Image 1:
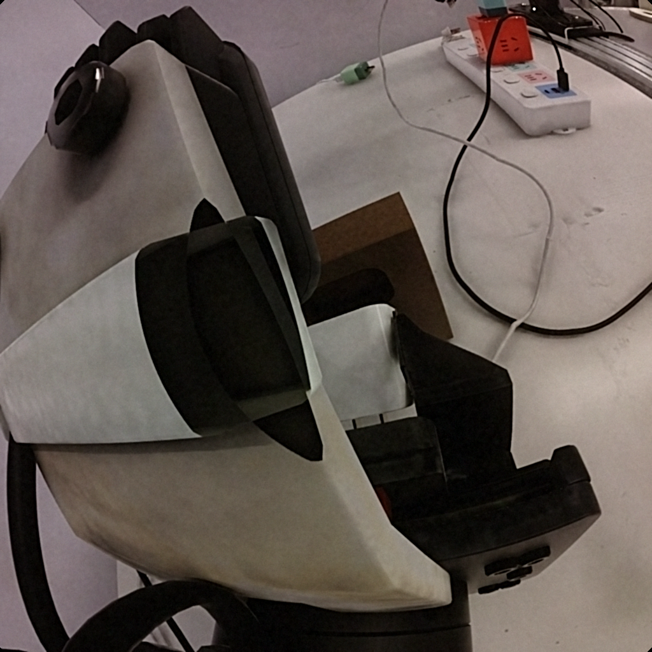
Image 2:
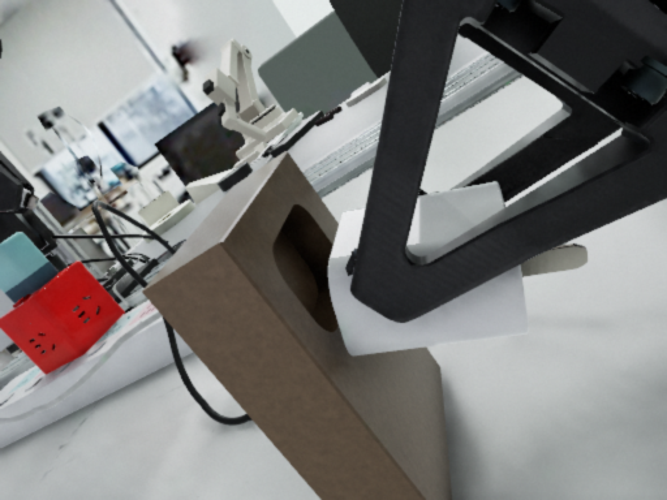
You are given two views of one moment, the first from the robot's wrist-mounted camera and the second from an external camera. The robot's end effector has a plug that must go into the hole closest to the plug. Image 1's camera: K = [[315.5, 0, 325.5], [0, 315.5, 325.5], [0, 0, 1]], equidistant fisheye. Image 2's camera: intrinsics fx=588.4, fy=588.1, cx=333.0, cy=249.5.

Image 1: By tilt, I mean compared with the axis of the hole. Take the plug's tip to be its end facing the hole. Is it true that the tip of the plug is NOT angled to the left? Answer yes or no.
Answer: no
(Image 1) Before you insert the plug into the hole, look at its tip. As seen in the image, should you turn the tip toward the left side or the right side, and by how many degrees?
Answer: The right side, 5 degrees
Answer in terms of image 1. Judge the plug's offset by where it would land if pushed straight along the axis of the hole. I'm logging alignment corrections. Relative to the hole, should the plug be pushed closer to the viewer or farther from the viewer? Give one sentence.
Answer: It should be pushed closer to the viewer.
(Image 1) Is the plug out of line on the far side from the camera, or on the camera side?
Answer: On the far side from the camera, 8.1 mm.
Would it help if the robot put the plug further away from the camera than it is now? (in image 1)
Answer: No
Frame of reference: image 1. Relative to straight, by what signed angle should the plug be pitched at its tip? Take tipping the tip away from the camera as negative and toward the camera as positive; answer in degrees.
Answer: -20°
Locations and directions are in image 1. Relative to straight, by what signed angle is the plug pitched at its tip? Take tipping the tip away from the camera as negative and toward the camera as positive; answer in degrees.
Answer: +20°
